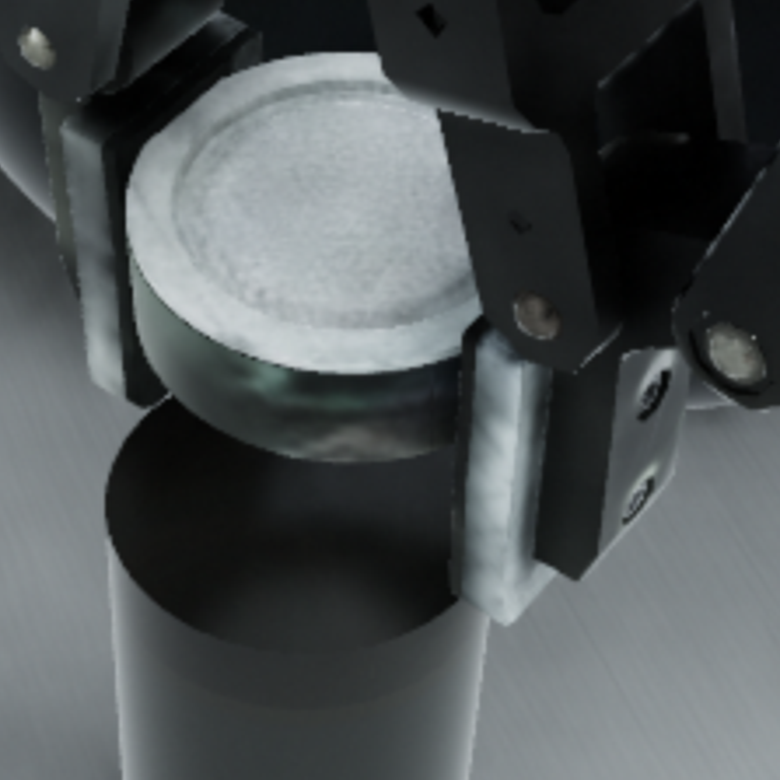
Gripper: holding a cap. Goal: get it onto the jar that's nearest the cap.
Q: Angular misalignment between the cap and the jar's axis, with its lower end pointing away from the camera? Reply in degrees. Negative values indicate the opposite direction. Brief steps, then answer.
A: If it were straight, the cap would be seen about 47° from end-on
It's seen about 44° from end-on
Its top leans 47 - 44 = 3° toward the camera, so its lower end points away from the camera
Final answer: 3

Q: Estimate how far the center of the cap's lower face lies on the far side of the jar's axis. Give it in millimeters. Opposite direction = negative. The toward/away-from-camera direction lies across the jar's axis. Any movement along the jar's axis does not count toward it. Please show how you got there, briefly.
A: Lower end at (351, 297), jar at (305, 497)
Gap along the axis ≈ 25.8 mm
Pushed straight on, it lands at (342, 481)
Its miss has a component of 17.4 px away from the camera
Scale that way ≈ 7.22 px/mm
Offset = 17.4 / 7.22 = 2.4 mm
Final answer: 2.4

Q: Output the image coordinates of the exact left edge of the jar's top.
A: (103, 490)

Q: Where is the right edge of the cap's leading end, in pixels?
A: (564, 302)

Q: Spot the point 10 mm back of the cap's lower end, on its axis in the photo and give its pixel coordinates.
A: (351, 221)

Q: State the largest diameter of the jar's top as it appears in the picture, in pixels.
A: 396 px

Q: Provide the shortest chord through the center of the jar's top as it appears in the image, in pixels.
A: 291 px

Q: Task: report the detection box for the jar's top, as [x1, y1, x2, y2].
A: [104, 359, 500, 653]

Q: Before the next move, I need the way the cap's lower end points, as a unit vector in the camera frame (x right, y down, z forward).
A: [-0.06, 0.62, 0.78]

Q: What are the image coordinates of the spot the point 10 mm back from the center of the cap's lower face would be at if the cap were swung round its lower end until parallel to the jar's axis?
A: (355, 217)

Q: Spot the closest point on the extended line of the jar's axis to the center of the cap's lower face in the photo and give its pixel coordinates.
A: (310, 313)
